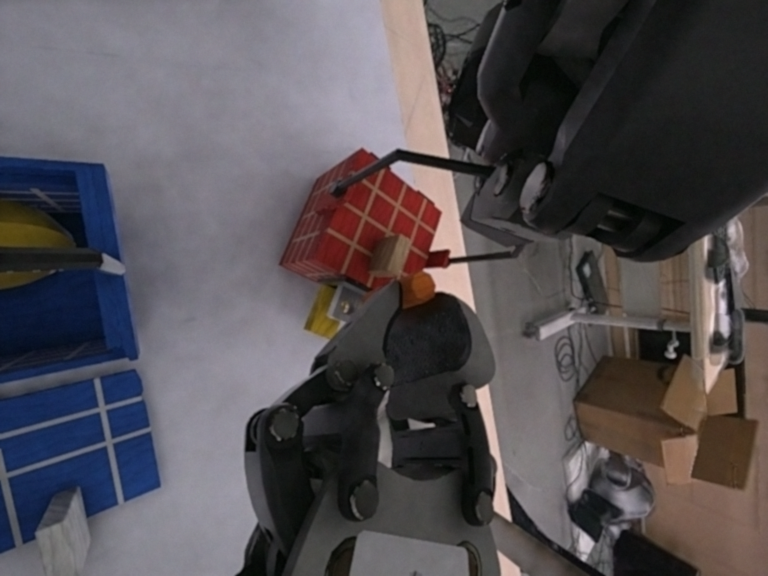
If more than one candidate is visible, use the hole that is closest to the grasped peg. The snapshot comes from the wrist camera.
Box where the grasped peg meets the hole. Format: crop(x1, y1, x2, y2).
crop(300, 250, 400, 350)
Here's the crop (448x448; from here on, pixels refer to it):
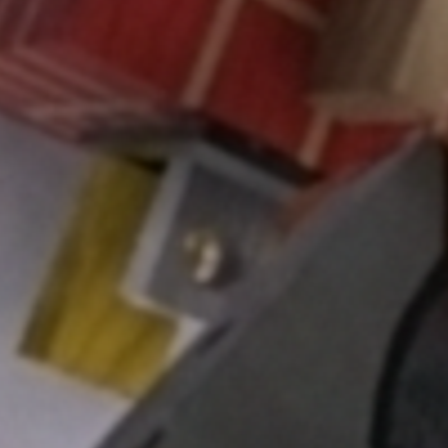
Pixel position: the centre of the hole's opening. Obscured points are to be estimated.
(215, 257)
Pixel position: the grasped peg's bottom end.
(270, 261)
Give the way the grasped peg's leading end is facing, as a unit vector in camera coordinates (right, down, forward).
[-0.52, 0.22, 0.83]
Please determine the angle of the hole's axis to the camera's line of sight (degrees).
29
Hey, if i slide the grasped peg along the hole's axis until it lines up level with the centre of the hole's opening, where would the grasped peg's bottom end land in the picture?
(227, 256)
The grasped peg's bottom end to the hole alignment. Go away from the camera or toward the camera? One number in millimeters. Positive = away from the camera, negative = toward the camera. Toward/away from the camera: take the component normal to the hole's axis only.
-2
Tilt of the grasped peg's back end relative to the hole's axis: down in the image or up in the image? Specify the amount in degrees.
Hard to tell from this view: somewhere between 19° up and 29° down. I'd look again from closer, or from another side.
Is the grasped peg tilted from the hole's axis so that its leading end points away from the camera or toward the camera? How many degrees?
Hard to tell from this view: somewhere between 22° toward and 26° away. I'd look again from closer, or from another side.
